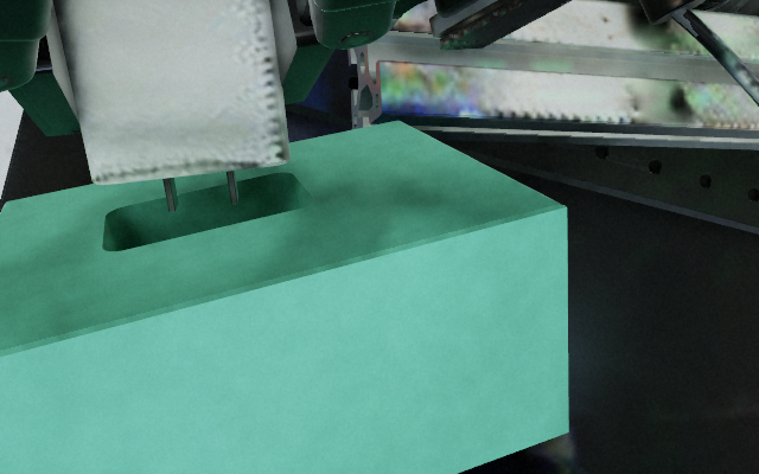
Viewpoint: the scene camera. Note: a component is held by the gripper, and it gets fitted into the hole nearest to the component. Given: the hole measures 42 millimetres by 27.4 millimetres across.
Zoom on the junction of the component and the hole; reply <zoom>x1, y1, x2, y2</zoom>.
<zoom>0, 0, 400, 400</zoom>
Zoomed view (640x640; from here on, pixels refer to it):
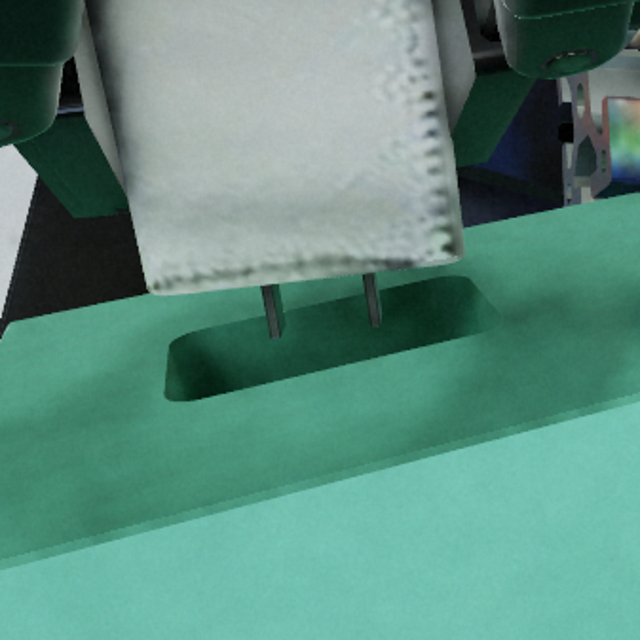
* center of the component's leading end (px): [327, 327]
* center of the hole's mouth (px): [331, 331]
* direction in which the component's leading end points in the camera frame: [0.07, 0.94, 0.34]
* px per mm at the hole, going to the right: 7.8
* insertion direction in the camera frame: [0.12, 0.91, 0.40]
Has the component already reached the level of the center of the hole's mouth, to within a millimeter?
yes
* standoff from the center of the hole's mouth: 0.8 mm
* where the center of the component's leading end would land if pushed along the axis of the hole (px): [329, 332]
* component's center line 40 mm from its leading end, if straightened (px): [250, 9]
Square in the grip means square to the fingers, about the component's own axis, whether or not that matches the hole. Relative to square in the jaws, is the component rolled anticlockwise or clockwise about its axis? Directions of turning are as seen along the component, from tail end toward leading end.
clockwise
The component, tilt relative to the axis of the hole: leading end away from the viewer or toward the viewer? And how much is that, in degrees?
toward, 2.8°
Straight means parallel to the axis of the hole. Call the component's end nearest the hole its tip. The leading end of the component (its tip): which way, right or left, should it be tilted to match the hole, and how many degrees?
Right, 3.7°
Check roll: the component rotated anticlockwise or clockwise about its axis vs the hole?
clockwise
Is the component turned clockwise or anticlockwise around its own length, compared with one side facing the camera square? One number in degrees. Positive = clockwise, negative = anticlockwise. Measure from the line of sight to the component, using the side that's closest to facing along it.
6.6
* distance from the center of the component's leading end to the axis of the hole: 0.5 mm
